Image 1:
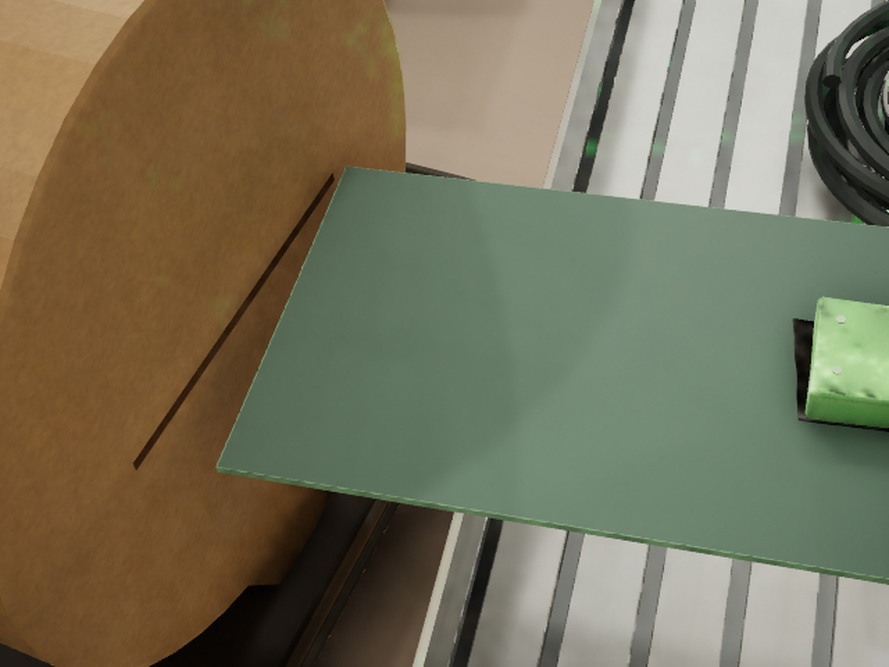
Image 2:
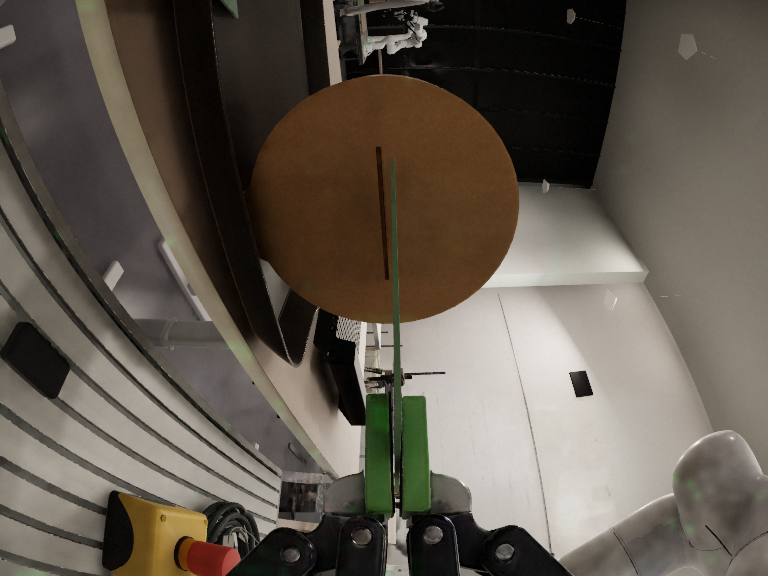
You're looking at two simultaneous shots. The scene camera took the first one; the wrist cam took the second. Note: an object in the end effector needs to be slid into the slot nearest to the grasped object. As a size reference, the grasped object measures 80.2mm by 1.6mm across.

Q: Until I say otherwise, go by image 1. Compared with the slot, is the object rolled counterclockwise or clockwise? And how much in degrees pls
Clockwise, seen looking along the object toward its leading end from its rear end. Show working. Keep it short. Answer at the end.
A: Across its leading end, its midline runs from [216, 469] to [346, 168]
Matched to the slot, that would run from [218, 473] to [345, 164]
So it's rolled about 2° clockwise
So: clockwise, 2°
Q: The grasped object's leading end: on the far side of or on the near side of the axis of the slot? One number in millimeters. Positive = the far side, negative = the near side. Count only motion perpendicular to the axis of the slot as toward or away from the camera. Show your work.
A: Image 1: leading end at [287, 305], slot at [242, 310]
Image 2: leading end at [393, 227], slot at [383, 218]
Let g be the gap along the axis, d the offset away from image 1's camera, and s the offset downward in image 1
s ≈ -3.6 mm
In image 1 it looks 8.1 mm out along the axis: 0.89 g + 0.45 d = 8.1
In image 2 it looks 5.8 mm across the axis (right is positive): -0.75 d - 0.66 s = 5.8
Solving: g = 11.4 mm, d = -4.6 mm
So: -4.6
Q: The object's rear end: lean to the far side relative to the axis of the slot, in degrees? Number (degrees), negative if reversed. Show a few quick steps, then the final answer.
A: If it were straight, the object would be seen about 65° from end-on
It's seen about 71° from end-on
Its rear end leans 71 - 65 = 6° to the far side, so its leading end points to the near side
So: 6
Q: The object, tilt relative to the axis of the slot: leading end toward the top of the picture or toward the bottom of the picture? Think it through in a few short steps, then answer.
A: Leading end at [287, 305]
50 mm back along its center line: [537, 339]
If it were straight, that would be at [523, 378]
The difference has a component of 41.5 px toward the top of the picture
At about 5.37 px/mm, that's 41.5 / 5.37 = 7.7 mm
Its rear end leans asin(7.7 / 50) = 9° that way, so its leading end points toward the bottom of the picture
So: down
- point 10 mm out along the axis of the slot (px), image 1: [285, 323]
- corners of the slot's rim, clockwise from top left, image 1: [332, 172], [334, 180], [136, 471], [132, 463]
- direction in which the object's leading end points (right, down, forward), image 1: [-0.97, -0.13, 0.22]
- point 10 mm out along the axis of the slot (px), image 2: [382, 226]
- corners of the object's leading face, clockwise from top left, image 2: [390, 158], [394, 158], [395, 282], [392, 282]
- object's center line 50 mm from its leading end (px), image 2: [394, 299]
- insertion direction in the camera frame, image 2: [0.03, -0.58, 0.81]
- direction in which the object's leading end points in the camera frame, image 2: [0.01, -0.72, 0.70]
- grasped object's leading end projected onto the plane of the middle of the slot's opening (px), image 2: [393, 219]
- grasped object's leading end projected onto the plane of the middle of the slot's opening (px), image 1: [237, 289]
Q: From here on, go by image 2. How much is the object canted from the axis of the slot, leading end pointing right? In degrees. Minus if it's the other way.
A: -1
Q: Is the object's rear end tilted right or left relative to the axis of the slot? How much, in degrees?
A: right, 1°
